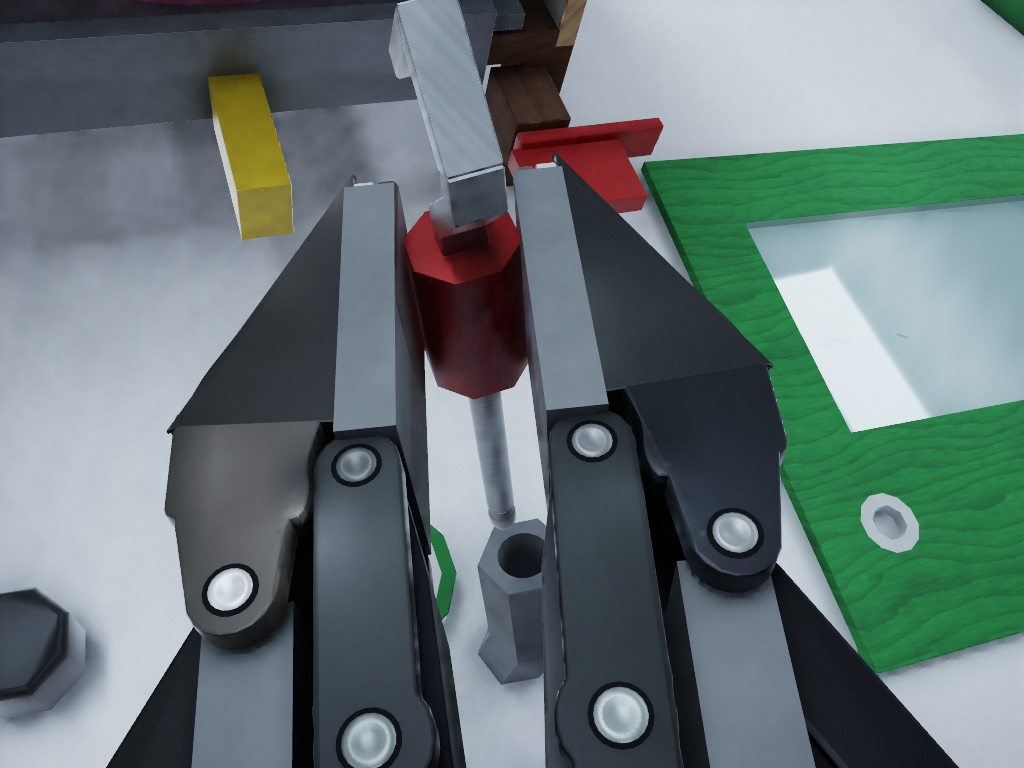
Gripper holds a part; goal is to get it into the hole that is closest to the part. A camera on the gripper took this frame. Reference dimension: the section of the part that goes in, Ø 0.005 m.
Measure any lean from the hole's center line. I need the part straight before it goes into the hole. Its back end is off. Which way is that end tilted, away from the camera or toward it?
Toward the camera.

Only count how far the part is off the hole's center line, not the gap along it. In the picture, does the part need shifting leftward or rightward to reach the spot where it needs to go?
It needs shifting rightward.

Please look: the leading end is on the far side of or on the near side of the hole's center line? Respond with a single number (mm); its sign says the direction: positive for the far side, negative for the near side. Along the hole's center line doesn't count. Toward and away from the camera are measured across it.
-0.2

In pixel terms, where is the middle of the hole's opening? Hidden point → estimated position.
[523, 555]

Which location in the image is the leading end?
[503, 525]

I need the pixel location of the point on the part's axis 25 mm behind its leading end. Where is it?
[493, 453]

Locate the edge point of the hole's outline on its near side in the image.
[526, 577]

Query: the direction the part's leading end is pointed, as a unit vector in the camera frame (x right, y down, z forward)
[0.06, 0.61, 0.79]

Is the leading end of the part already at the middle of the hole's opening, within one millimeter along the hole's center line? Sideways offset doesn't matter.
No

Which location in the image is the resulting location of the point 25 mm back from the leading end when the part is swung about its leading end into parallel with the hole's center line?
[492, 439]

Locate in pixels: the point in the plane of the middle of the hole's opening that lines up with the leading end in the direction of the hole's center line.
[508, 557]
